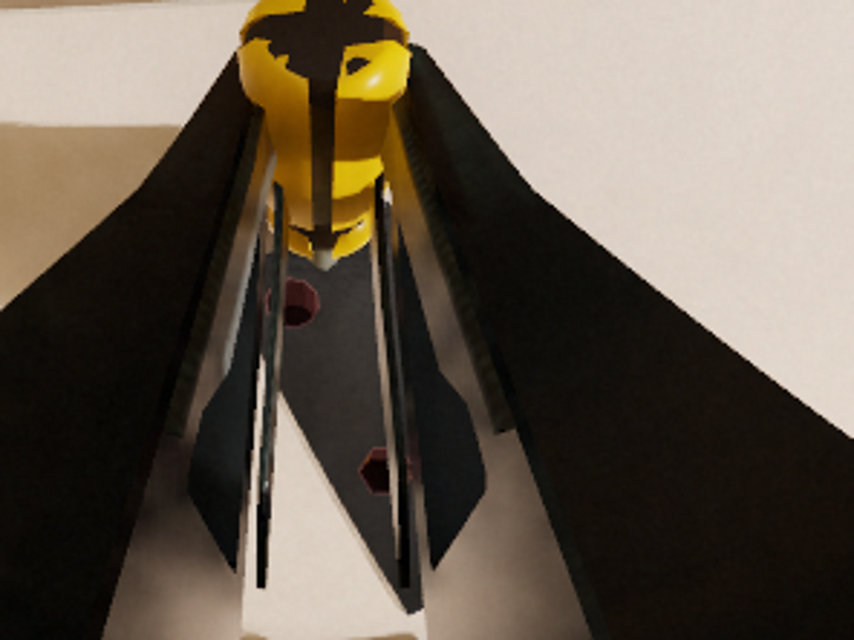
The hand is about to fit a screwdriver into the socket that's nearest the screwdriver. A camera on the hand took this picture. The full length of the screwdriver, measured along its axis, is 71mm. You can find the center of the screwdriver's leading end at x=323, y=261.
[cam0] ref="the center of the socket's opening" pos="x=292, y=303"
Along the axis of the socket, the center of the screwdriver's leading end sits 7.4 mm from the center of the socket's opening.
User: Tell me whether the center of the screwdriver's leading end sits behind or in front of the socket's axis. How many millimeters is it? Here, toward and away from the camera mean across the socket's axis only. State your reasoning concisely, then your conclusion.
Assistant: Leading end at x=323, y=261, socket at x=292, y=303
Gap along the axis ≈ 7.4 mm
Pushed straight in, it lands at x=323, y=275
Its miss has a component of 26.9 px away from the viewer
Scale that way ≈ 5.13 px/mm
Offset = 26.9 / 5.13 = 5.2 mm
Answer: 5.2 mm behind

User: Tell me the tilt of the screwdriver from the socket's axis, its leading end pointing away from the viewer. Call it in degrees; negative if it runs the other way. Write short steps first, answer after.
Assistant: Leading end at x=323, y=261
50 mm back along its center line: x=321, y=130
If it were straight, that would be at x=324, y=118
The difference has a component of 12.0 px toward the viewer
At about 7.15 px/mm, that's 12.0 / 7.15 = 1.7 mm
Its back end leans asin(1.7 / 50) = 2° that way, so its leading end points away from the viewer
Answer: 2

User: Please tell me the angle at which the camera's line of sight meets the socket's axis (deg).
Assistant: 17
